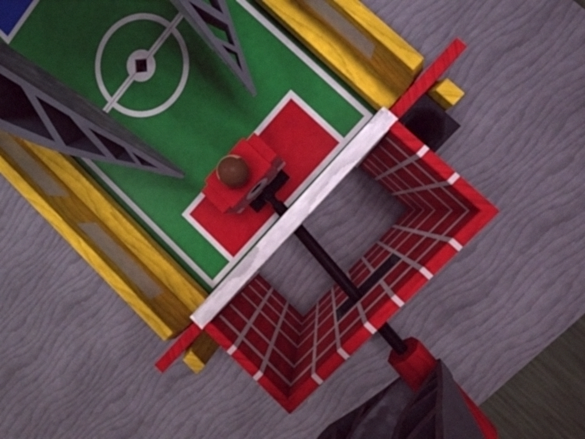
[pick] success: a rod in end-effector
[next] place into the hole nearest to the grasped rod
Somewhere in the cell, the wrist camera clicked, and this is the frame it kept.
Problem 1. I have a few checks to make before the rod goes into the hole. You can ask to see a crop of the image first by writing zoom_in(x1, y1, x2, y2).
zoom_in(210, 150, 310, 250)
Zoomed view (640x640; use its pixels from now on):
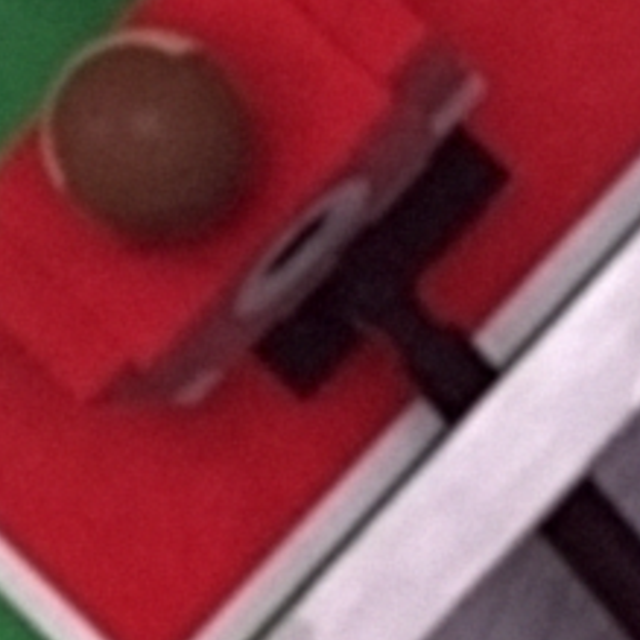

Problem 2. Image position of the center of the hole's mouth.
(301, 247)

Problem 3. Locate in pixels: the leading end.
(349, 256)

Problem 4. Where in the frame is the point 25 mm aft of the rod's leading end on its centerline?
(594, 540)

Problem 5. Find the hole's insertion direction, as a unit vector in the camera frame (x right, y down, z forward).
[-0.73, -0.68, 0.05]

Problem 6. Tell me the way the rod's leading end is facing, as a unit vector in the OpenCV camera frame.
[-0.65, -0.75, 0.13]

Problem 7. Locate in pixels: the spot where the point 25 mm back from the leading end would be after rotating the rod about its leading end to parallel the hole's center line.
(623, 513)

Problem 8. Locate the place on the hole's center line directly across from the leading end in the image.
(326, 271)

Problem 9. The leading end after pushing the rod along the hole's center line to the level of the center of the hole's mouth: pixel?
(325, 233)

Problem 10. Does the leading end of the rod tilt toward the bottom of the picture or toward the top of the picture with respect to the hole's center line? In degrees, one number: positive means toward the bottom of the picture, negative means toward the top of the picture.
-6

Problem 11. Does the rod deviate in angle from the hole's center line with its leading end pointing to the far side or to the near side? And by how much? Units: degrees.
far side, 5 degrees

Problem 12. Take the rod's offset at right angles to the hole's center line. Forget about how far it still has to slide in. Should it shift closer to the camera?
Yes

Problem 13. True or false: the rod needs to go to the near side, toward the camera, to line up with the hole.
True

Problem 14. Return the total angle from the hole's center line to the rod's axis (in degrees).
8 degrees
